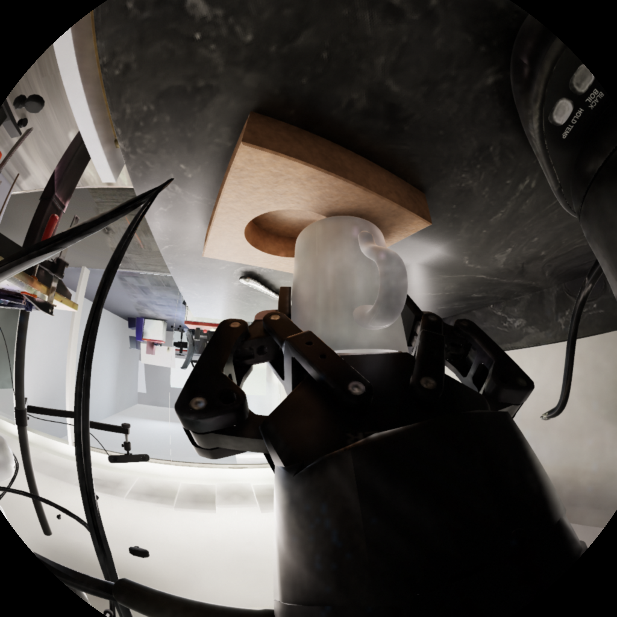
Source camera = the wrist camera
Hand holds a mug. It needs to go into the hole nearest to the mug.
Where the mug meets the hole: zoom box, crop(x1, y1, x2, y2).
crop(170, 140, 460, 430)
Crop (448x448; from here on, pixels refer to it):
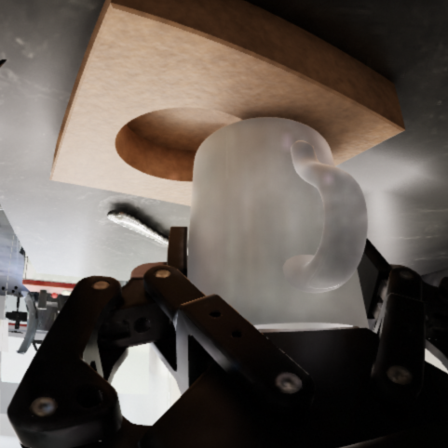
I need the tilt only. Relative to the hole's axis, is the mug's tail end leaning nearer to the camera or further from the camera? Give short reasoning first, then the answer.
If it were straight, the mug would be seen about 62° from end-on
It's seen about 54° from end-on
Its tail end leans 62 - 54 = 8° nearer to the camera, so its leading end points further from the camera
So: nearer
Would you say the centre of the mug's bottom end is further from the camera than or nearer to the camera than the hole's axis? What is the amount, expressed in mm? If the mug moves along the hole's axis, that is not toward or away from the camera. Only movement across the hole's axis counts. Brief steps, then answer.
Leading end at (262, 160), hole at (190, 150)
Gap along the axis ≈ 4.5 mm
Pushed straight in, it lands at (262, 152)
Its miss has a component of 1.0 px further from the camera
Scale that way ≈ 1.03 px/mm
Offset = 1.0 / 1.03 = 1.0 mm
So: 1.0 mm further
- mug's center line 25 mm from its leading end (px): (266, 206)
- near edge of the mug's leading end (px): (268, 114)
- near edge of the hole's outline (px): (182, 107)
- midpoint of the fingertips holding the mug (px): (264, 241)
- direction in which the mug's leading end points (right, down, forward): [-0.01, -0.93, 0.37]
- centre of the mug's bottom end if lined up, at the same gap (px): (189, 158)
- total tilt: 8°
